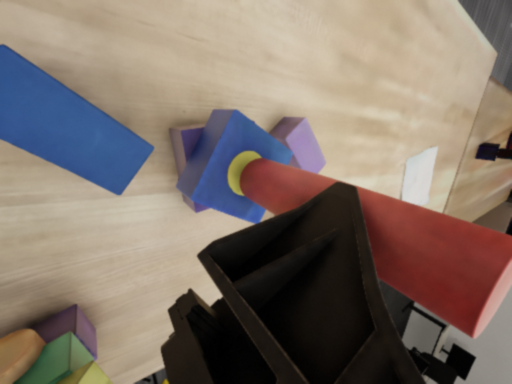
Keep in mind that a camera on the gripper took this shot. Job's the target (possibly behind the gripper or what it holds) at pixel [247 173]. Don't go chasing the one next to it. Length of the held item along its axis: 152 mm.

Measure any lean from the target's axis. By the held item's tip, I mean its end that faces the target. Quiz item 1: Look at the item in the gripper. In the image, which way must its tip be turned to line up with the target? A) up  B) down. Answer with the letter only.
B

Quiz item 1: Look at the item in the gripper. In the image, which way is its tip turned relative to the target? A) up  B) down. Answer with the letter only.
A

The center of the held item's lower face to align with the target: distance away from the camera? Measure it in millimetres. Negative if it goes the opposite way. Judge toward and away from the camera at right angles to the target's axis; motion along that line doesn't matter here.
-10.7

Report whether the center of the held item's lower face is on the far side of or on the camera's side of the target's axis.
Far side

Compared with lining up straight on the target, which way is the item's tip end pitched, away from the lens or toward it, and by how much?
Away from the lens, 3.1°

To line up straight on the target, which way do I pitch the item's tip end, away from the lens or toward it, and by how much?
Toward the lens, 3.1°
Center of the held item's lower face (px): [258, 179]
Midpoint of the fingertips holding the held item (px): [353, 210]
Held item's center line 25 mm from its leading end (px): [276, 187]
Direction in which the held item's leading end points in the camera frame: [-0.52, -0.29, 0.80]
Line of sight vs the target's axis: 36.1°
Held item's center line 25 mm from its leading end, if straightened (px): [277, 187]
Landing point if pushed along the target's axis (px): [256, 178]
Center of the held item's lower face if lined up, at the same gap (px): [249, 174]
